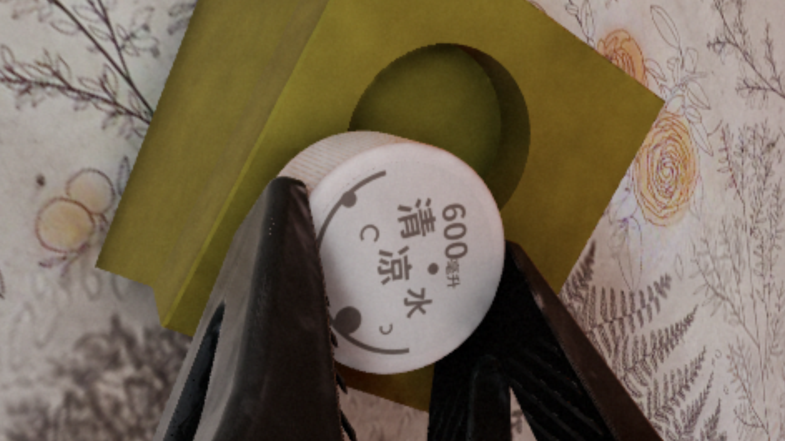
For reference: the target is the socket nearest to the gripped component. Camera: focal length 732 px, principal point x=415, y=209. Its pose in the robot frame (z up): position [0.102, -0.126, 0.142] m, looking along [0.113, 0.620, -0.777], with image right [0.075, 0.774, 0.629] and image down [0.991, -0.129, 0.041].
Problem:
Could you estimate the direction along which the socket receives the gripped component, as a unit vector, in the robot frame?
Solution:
[-0.21, 0.27, -0.94]

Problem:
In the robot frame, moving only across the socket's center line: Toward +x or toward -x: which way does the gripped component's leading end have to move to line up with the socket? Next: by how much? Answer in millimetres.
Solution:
-x, 10 mm

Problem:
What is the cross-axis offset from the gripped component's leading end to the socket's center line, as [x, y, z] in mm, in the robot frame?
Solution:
[-9.9, 13.7, 6.2]

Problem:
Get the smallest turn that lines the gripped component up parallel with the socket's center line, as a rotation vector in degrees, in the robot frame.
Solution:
[1, 7, 2]

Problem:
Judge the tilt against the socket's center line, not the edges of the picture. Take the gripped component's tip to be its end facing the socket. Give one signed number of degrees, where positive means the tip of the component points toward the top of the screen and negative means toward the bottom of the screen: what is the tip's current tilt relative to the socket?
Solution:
-8

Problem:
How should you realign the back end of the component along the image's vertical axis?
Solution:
Tilt it down

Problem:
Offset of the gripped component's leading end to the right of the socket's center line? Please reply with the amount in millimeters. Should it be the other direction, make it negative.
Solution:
-15

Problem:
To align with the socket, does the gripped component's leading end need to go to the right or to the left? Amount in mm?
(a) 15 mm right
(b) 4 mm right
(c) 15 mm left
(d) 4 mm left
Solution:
a

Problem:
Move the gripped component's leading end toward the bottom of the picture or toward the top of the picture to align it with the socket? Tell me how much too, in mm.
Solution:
up, 10 mm

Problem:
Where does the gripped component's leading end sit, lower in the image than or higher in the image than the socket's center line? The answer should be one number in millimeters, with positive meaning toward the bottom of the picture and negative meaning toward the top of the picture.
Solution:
+10

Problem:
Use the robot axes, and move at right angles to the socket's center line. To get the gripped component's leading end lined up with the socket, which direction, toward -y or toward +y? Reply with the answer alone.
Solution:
+y
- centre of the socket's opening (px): x=442, y=147
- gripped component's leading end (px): x=361, y=237
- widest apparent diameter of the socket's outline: 205 px
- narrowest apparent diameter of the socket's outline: 179 px
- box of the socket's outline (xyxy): [345, 43, 530, 243]
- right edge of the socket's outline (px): x=530, y=138
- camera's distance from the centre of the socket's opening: 10.8 cm
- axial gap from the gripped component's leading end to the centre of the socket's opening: 6 mm
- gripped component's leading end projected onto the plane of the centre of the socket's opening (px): x=347, y=224
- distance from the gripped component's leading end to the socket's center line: 18 mm
